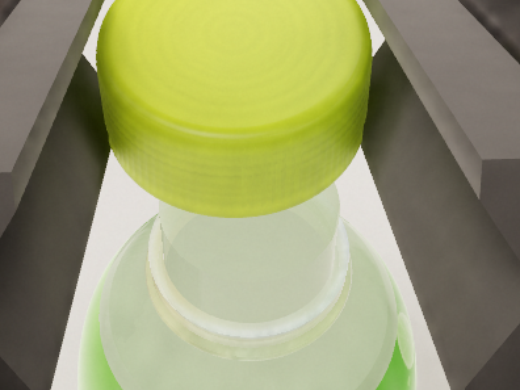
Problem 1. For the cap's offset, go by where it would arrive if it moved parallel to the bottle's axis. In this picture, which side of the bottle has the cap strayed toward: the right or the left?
It has strayed toward the left.
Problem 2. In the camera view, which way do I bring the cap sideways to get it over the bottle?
To the right
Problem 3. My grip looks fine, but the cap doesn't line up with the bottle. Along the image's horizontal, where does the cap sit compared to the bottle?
To the left of it.
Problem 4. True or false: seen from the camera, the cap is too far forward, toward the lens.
True
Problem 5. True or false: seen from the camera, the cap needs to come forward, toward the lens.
False
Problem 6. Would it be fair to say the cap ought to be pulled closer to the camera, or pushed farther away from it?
pushed
